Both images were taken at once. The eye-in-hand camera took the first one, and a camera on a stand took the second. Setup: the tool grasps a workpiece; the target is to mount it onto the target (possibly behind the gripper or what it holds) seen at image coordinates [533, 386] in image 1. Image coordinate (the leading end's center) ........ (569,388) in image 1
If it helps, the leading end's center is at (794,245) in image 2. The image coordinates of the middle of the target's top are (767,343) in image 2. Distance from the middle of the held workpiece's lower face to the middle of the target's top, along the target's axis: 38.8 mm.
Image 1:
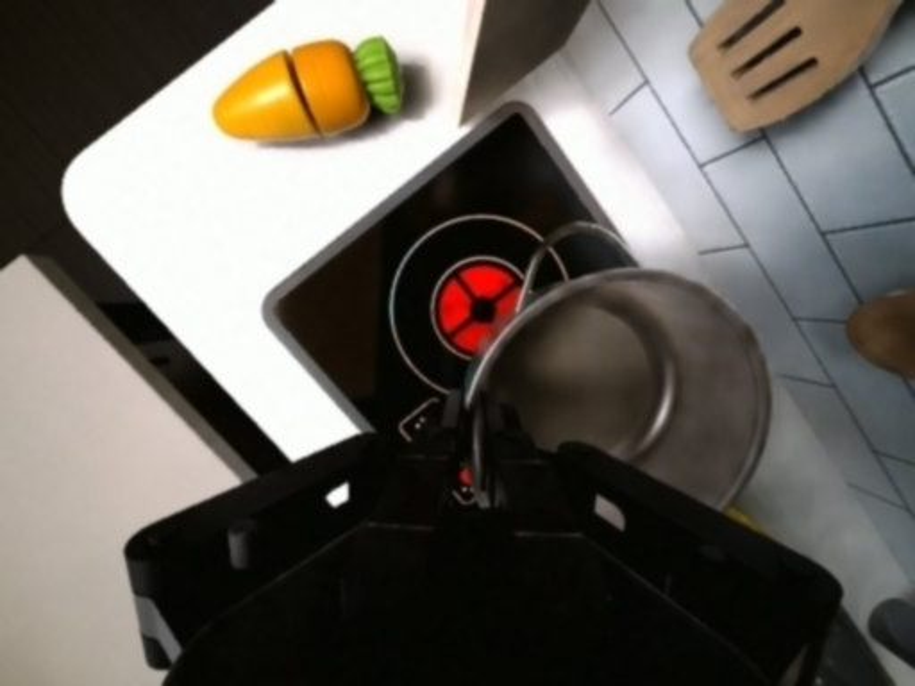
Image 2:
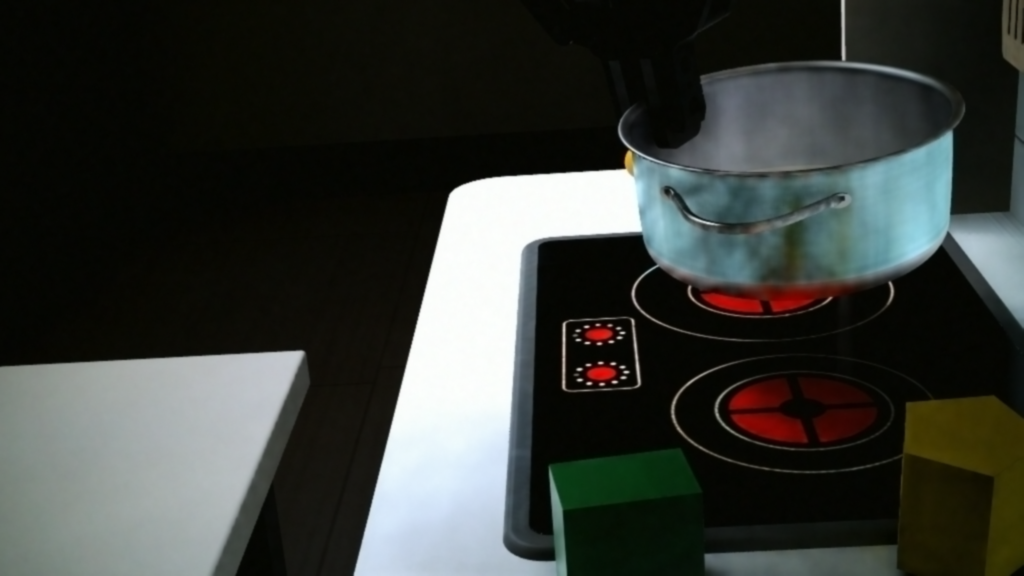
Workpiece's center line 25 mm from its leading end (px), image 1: (590,405)
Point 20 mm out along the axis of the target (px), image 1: (543,394)
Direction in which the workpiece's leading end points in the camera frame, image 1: [-0.09, -0.19, 0.98]
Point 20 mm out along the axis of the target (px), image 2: (767,294)
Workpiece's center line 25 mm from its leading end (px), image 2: (790,183)
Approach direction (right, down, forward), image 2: [0.07, 0.93, 0.37]
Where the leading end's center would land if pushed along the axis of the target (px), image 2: (794,340)
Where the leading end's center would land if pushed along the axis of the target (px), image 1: (545,374)

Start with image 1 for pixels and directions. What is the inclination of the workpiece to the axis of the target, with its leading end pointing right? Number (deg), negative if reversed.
0

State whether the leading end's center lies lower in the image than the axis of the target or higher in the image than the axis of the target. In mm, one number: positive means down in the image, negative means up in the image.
-7

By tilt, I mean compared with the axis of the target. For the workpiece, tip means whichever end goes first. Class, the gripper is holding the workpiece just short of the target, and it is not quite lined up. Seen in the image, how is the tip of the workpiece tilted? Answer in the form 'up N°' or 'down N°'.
up 5°

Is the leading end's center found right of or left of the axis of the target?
Right

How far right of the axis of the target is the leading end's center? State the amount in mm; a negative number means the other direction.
7

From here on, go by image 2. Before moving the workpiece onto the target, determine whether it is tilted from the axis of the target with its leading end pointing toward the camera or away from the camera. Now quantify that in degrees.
Away, 4°

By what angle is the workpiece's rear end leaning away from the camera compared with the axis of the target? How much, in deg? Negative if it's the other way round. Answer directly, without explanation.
-4
